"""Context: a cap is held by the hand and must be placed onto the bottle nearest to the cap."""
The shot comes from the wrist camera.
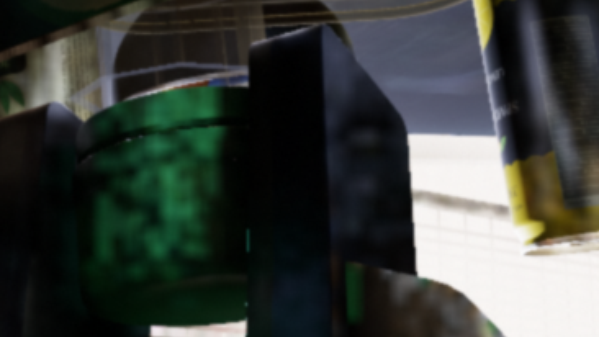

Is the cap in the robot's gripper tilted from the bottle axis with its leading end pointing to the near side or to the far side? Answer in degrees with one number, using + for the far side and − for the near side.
7

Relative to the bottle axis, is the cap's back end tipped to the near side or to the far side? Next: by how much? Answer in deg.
near side, 7°

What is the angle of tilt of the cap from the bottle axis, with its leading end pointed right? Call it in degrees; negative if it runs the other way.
1

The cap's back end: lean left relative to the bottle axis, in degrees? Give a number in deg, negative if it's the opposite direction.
1

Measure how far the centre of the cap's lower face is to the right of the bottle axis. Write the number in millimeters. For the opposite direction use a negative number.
2

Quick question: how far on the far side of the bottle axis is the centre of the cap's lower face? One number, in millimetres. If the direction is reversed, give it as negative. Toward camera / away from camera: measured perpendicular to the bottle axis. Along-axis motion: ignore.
2
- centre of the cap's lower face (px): (197, 131)
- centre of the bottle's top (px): (169, 92)
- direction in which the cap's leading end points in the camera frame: [-0.08, -0.91, 0.40]
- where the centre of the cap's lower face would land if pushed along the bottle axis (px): (193, 94)
